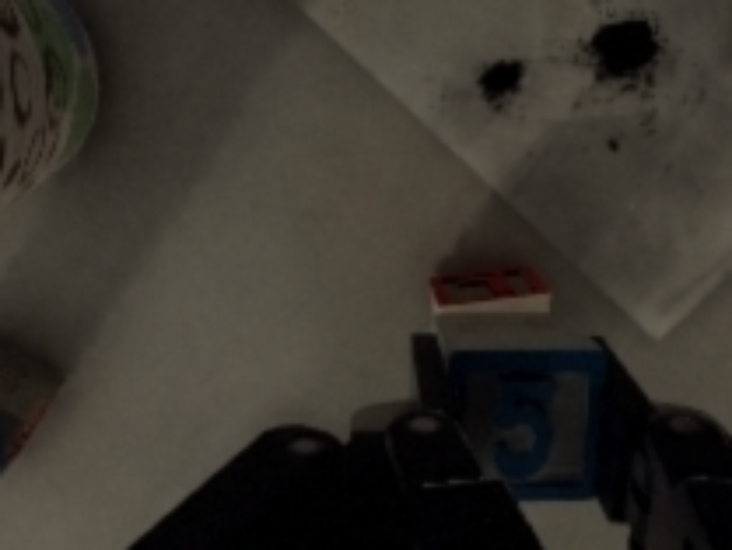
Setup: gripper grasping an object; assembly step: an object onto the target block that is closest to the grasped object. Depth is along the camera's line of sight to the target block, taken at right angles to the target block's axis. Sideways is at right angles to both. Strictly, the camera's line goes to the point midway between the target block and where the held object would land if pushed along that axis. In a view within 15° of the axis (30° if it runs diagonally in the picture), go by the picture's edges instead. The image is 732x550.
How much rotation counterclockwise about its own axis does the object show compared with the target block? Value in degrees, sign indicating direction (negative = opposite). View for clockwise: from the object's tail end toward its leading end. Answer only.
-8

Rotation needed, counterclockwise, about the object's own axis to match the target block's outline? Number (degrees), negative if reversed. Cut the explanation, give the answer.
8

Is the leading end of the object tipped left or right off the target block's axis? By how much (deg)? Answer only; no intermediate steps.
left, 3°

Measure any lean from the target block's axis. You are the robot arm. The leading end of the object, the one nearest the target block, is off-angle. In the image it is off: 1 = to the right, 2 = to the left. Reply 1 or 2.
2

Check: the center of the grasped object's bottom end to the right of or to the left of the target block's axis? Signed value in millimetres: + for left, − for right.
2.8

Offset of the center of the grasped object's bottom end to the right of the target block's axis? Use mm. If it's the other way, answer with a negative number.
-2.8

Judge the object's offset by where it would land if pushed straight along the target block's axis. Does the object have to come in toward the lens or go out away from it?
out

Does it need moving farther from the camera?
Yes.

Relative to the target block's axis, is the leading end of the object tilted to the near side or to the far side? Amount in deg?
far side, 5°

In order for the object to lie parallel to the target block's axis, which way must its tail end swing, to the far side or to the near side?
far side

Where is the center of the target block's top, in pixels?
[499, 354]

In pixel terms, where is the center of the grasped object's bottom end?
[496, 378]

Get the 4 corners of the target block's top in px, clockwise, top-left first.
[436, 306], [552, 292], [559, 401], [448, 415]

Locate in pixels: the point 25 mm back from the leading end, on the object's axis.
[519, 416]

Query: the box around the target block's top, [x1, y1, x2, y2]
[436, 292, 559, 415]

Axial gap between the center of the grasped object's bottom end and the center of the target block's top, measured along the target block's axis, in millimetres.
29.8 mm

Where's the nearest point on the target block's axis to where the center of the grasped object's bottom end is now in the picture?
[521, 402]

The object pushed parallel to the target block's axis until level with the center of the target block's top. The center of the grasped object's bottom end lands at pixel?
[478, 333]
